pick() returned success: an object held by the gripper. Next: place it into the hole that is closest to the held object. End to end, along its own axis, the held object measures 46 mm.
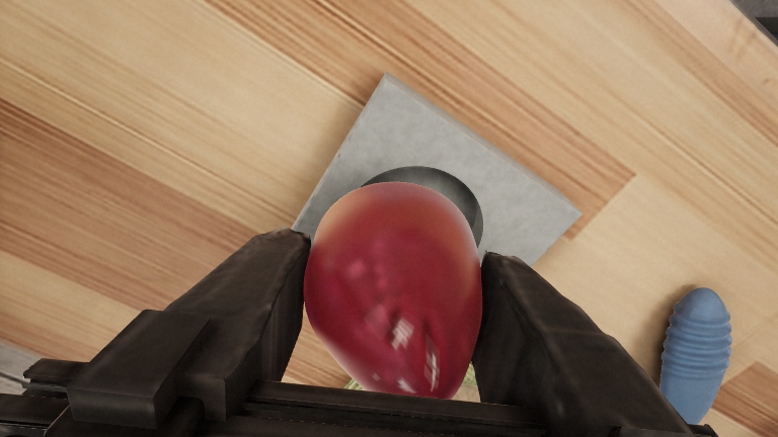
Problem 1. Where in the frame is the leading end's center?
(393, 253)
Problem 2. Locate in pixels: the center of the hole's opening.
(412, 232)
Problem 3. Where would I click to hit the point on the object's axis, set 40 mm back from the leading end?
(390, 374)
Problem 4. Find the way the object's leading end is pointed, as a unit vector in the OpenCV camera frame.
[0.02, -0.45, 0.89]
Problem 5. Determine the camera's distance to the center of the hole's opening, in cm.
12.0 cm
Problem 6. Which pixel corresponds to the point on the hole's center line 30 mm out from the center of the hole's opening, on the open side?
(417, 291)
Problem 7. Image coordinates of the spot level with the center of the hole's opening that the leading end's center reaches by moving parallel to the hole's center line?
(393, 224)
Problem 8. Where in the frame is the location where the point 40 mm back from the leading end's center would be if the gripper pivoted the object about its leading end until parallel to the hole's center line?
(392, 373)
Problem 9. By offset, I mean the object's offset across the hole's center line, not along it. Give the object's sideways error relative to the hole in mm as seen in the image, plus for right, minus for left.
-6 mm
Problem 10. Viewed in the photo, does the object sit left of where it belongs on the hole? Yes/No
Yes
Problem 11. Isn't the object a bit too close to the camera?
Yes
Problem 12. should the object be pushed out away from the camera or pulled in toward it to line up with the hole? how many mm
pushed out away from the camera, 3 mm
